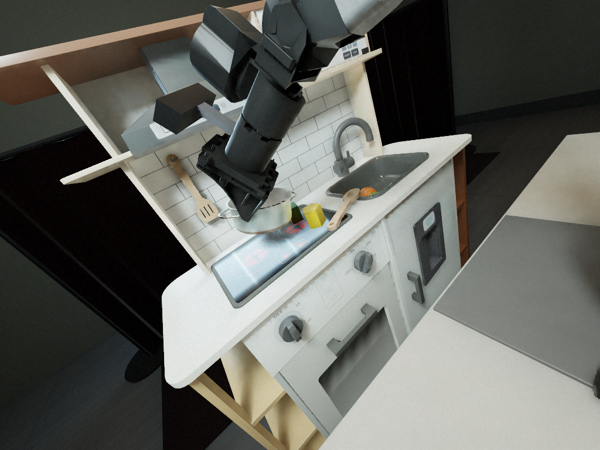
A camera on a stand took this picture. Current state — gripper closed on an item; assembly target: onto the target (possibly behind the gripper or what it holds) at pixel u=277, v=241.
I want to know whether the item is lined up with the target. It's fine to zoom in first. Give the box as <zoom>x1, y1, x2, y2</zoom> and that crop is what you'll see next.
<zoom>150, 140, 370, 360</zoom>
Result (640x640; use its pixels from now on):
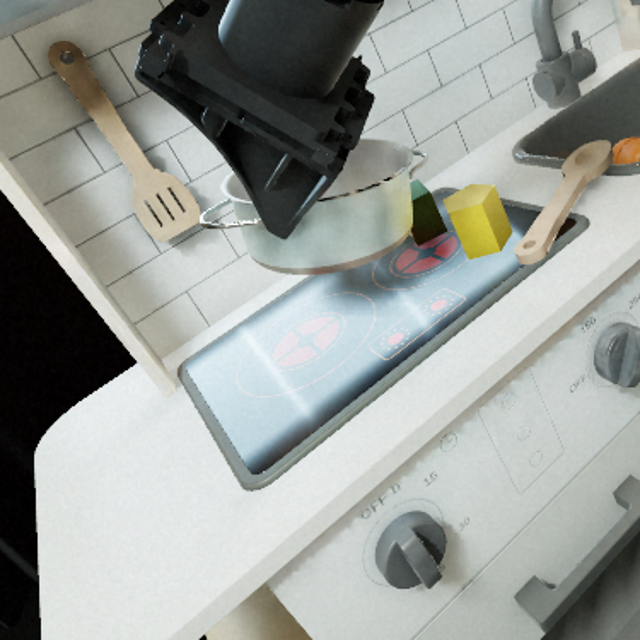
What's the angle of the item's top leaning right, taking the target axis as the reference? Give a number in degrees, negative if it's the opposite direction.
+15
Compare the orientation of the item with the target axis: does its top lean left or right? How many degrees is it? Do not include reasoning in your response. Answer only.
Right, 15°
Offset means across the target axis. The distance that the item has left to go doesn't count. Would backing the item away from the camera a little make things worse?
No
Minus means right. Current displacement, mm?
4.6 mm
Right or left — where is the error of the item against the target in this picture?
Left
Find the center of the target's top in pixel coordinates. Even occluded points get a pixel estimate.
(371, 296)
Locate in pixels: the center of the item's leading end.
(333, 241)
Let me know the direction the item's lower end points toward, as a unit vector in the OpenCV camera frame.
[0.12, 0.89, 0.43]
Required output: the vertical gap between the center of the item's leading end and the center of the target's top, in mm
57.1 mm
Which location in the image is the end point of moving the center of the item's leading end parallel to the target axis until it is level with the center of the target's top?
(369, 306)
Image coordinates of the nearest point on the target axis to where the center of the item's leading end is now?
(336, 232)
